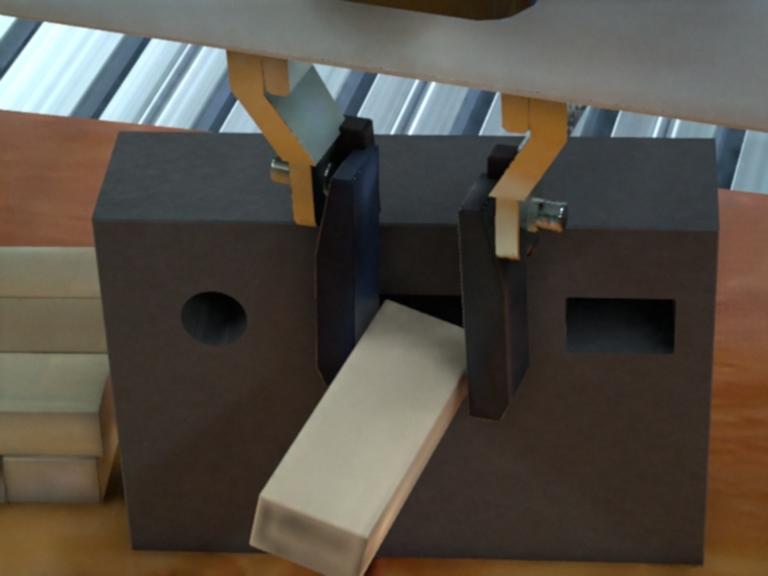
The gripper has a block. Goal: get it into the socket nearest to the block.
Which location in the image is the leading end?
[429, 341]

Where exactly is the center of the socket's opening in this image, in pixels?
[415, 322]

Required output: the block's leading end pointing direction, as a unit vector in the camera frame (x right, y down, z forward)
[0.34, -0.53, 0.78]

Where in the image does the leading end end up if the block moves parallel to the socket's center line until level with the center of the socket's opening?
[431, 319]

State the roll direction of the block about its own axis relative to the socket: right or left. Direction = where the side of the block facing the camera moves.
Right

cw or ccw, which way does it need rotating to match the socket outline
ccw

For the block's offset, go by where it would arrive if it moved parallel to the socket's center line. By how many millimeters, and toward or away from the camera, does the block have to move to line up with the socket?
1 mm away from the camera.

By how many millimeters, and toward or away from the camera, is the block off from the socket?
1 mm toward the camera.

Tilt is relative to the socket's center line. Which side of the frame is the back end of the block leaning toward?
Left

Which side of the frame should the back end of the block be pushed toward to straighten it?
Right

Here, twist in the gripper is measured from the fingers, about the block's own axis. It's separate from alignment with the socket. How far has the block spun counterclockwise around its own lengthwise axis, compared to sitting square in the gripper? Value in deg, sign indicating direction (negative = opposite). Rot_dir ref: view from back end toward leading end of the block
-14

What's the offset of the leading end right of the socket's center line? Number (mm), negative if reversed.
4

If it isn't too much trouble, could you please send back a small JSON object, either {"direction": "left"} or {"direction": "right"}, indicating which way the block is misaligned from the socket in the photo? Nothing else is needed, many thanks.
{"direction": "right"}

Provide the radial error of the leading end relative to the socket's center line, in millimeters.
4 mm
